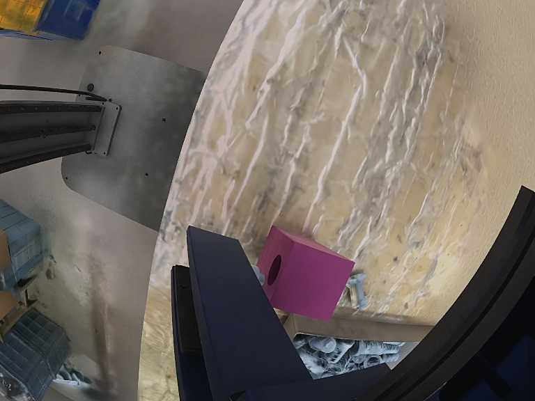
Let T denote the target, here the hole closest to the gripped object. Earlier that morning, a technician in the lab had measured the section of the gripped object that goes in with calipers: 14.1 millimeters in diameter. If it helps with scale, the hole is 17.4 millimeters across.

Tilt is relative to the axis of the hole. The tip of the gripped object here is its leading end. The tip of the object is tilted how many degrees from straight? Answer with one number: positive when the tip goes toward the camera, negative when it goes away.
-8°
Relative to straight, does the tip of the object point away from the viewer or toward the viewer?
away
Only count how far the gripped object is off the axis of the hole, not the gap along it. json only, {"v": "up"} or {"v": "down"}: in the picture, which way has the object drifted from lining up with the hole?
{"v": "down"}
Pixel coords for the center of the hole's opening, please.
(274, 270)
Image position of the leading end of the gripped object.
(261, 281)
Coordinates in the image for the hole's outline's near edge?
(278, 271)
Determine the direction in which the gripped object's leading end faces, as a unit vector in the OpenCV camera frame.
[0.88, 0.38, 0.28]
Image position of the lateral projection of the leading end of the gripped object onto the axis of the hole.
(267, 267)
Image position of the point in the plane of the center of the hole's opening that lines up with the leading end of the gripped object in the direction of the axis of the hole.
(268, 284)
